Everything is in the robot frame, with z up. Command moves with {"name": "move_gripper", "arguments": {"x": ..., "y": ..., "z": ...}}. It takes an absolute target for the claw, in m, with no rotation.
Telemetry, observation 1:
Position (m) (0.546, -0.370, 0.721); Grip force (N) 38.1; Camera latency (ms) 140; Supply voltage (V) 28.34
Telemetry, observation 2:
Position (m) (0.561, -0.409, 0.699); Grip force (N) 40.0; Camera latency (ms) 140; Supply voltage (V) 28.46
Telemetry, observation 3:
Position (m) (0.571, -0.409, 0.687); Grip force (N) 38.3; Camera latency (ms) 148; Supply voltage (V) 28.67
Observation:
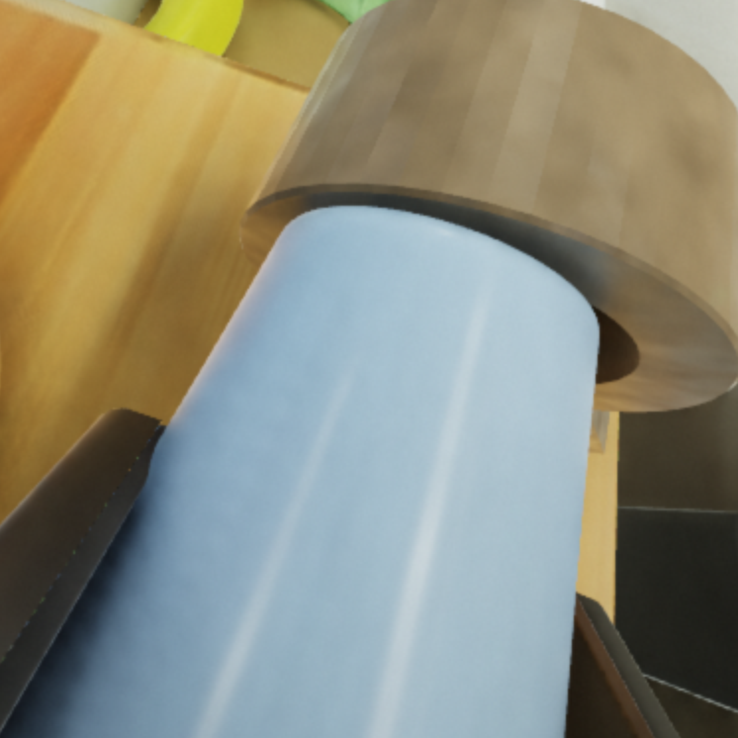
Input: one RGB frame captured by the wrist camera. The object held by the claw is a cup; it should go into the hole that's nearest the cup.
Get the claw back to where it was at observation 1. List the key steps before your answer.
Now at (0.571, -0.409, 0.687)
Move by (-0.025, 0.039, 0.034)
x: 0.571 - 0.025 = 0.546
y: -0.409 + 0.039 = -0.370
z: 0.687 + 0.034 = 0.721
=> {"name": "move_gripper", "arguments": {"x": 0.546, "y": -0.370, "z": 0.721}}
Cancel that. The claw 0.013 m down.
{"name": "move_gripper", "arguments": {"x": 0.571, "y": -0.409, "z": 0.674}}
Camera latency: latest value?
148 ms
